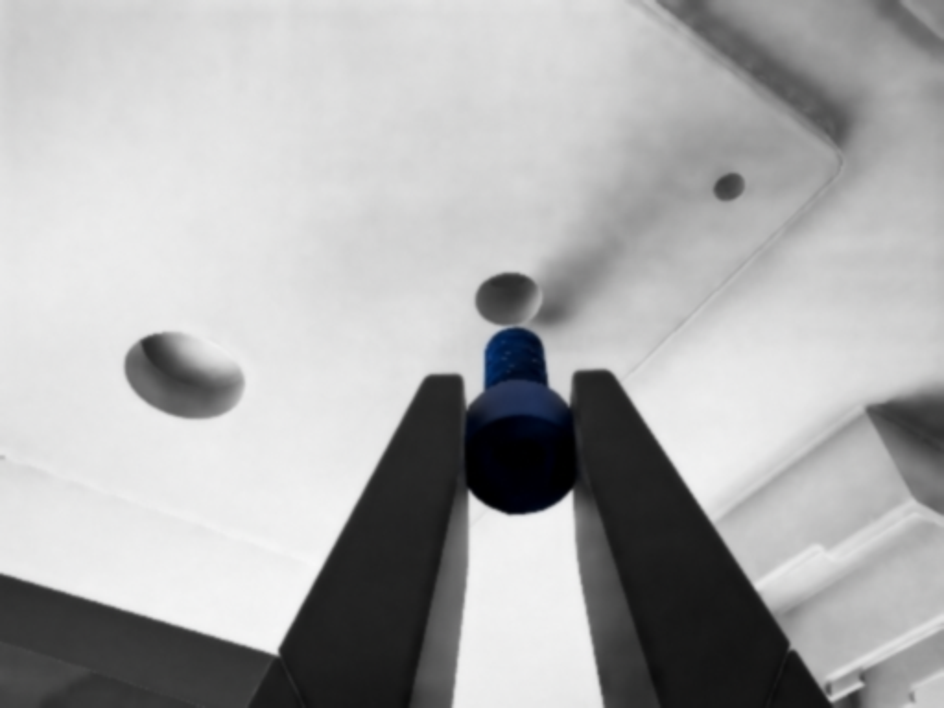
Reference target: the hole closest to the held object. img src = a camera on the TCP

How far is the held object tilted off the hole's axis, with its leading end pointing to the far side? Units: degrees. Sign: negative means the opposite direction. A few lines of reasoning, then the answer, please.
If it were straight, the held object would be seen about 41° from end-on
It's seen about 25° from end-on
Its rear end leans 41 - 25 = 16° to the near side, so its leading end points to the far side
Answer: +16
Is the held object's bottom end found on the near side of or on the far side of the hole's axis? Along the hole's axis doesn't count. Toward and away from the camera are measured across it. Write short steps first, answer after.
Leading end at (514, 352), hole at (508, 300)
Gap along the axis ≈ 5.4 mm
Pushed straight in, it lands at (512, 328)
Its miss has a component of 28.0 px to the far side
Scale that way ≈ 5.68 px/mm
Offset = 28.0 / 5.68 = 4.9 mm
Answer: far side
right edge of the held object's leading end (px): (544, 350)
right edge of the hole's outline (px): (541, 297)
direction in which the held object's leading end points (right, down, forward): [0.03, -0.43, 0.90]
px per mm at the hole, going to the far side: 5.8
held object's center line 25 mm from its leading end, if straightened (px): (525, 497)
